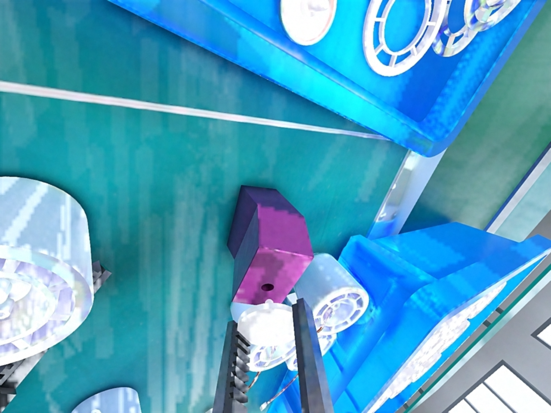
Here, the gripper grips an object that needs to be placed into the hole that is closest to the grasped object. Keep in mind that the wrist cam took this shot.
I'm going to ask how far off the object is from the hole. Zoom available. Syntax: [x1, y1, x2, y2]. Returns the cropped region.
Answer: [220, 250, 320, 350]
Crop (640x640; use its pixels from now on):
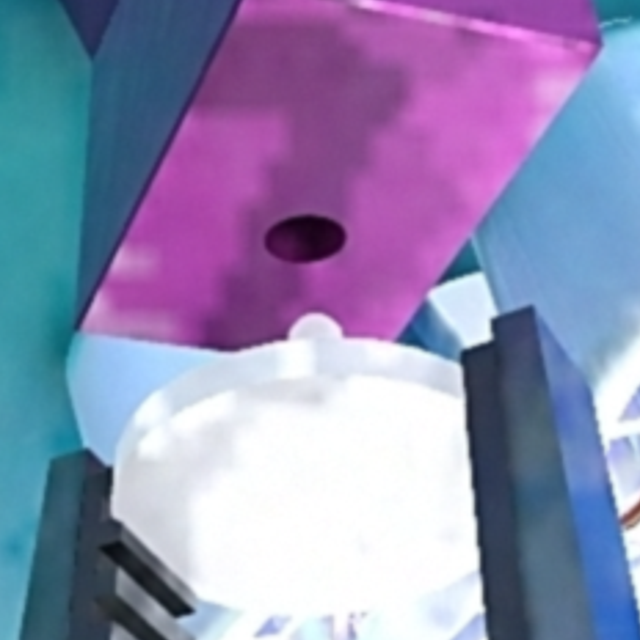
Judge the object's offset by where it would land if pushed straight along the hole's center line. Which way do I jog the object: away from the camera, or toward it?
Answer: away
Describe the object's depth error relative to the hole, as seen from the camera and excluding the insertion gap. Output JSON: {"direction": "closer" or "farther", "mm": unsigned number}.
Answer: {"direction": "closer", "mm": 1.9}
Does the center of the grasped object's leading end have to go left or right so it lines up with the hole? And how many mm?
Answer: 0.4 mm left
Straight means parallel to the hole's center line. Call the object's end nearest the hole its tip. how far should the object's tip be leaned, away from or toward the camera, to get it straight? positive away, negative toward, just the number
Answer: -6°
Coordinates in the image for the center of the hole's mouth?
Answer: (305, 239)
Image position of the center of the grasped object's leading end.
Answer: (315, 325)
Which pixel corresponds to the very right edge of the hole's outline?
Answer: (346, 236)
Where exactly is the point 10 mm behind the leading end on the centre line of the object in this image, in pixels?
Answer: (319, 431)
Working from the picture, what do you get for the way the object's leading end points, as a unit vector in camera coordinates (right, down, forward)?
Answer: [-0.05, -0.54, 0.84]
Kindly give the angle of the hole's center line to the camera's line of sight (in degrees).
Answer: 57
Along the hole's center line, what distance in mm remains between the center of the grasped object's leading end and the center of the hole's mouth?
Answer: 9.7 mm
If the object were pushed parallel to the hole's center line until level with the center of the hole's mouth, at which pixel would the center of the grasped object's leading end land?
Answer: (309, 227)
